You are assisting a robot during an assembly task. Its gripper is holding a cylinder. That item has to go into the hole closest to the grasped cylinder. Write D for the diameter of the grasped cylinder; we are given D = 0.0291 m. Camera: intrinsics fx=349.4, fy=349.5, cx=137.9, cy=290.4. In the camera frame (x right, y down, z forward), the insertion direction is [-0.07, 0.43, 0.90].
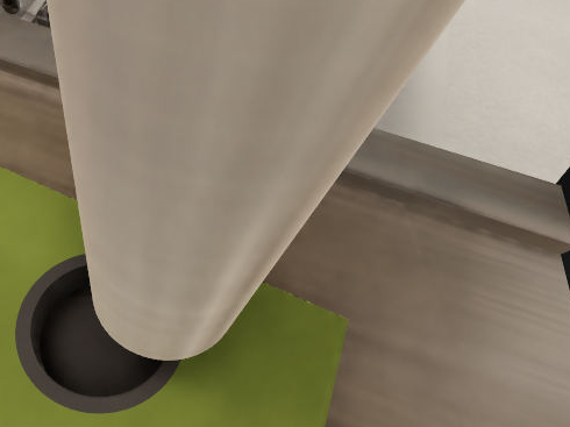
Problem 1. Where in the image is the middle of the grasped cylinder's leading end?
[164, 291]

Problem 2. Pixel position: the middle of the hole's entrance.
[102, 324]

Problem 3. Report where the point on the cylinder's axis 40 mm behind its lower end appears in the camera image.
[207, 107]

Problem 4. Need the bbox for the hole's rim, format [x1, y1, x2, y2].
[30, 263, 171, 397]

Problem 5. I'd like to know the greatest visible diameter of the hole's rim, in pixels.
142 px

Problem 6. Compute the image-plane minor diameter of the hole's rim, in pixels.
133 px

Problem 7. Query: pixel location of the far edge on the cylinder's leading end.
[168, 234]

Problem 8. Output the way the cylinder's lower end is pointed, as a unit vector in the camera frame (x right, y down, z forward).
[-0.05, 0.47, 0.88]

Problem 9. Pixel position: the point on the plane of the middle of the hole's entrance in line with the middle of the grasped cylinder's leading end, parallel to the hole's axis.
[155, 318]

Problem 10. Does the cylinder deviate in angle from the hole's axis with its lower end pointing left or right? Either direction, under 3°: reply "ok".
ok

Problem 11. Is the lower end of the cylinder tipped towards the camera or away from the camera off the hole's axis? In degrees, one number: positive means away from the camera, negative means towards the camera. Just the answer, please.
-3

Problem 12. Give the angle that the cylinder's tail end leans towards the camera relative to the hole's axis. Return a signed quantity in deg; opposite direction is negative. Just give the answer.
-3

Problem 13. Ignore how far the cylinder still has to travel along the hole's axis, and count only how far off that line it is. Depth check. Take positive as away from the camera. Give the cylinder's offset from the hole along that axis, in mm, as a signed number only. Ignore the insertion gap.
+3.1

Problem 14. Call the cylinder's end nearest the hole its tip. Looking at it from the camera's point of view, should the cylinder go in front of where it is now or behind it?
front

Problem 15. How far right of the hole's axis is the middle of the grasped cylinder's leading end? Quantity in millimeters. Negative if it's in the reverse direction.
12.6
